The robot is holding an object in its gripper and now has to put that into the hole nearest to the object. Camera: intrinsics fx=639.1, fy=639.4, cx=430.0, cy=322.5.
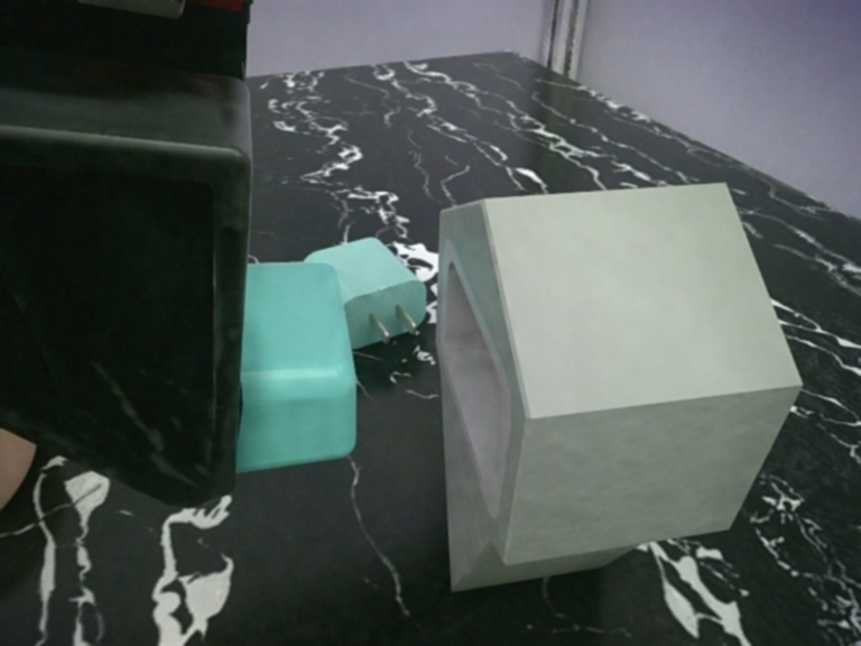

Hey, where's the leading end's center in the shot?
(346, 353)
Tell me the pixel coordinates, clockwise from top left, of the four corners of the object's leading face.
(336, 255), (358, 375), (357, 462), (337, 338)
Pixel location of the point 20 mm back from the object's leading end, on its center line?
(249, 361)
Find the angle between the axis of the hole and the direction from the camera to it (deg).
78°
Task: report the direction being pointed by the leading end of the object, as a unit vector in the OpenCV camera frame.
[0.97, -0.08, 0.21]
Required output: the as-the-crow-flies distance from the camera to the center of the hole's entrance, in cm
13.7 cm
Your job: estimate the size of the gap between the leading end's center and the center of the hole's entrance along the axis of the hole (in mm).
25.1 mm
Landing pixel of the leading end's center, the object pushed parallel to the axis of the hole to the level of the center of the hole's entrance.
(461, 341)
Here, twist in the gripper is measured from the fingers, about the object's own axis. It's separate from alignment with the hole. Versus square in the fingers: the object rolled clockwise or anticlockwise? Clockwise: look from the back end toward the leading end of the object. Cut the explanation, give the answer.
clockwise
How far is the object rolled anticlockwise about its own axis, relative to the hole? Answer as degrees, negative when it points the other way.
-2
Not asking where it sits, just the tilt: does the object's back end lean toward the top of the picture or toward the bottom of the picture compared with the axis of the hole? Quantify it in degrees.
up, 1°
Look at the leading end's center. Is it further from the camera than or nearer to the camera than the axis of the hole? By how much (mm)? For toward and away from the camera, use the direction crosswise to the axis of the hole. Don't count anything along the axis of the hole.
further, 4.4 mm
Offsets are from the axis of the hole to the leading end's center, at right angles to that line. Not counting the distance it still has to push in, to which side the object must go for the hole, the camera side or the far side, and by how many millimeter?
To the camera side, 4.4 mm.
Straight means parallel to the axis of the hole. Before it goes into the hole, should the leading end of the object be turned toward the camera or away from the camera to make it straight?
toward
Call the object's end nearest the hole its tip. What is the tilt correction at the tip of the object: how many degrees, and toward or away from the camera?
3° toward the camera
